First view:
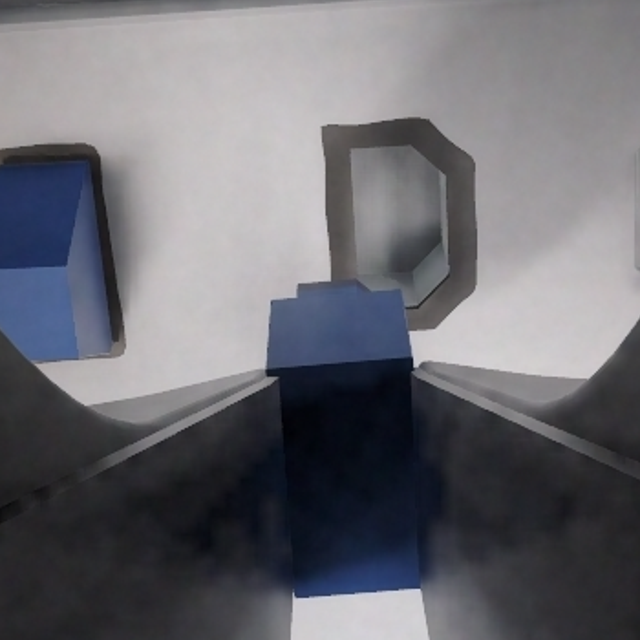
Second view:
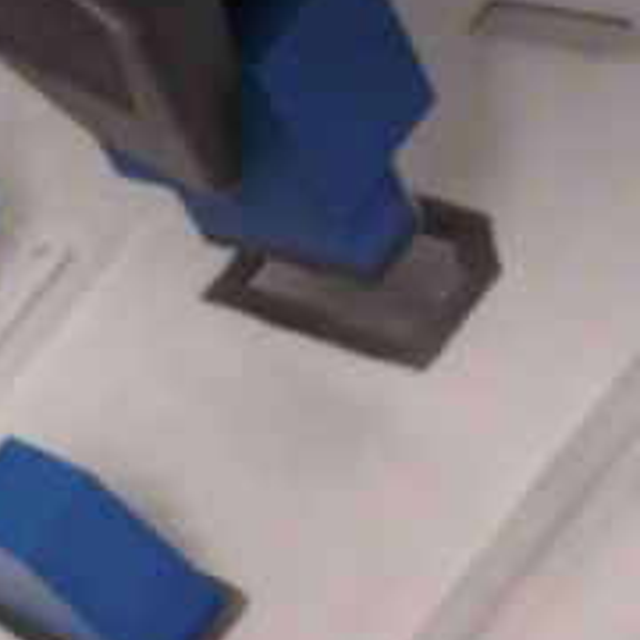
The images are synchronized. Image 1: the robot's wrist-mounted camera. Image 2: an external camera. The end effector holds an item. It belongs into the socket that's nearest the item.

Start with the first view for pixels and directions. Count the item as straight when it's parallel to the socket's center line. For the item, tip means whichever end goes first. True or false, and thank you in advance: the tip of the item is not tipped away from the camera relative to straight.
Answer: False
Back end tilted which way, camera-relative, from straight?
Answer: Toward the camera.
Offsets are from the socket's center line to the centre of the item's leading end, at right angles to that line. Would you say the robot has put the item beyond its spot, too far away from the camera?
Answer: Yes
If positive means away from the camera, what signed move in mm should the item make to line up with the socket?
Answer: -7.3 mm
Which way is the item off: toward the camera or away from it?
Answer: Away from the camera, 7.3 mm.
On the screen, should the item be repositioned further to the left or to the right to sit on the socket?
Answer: It should be repositioned further to the right.
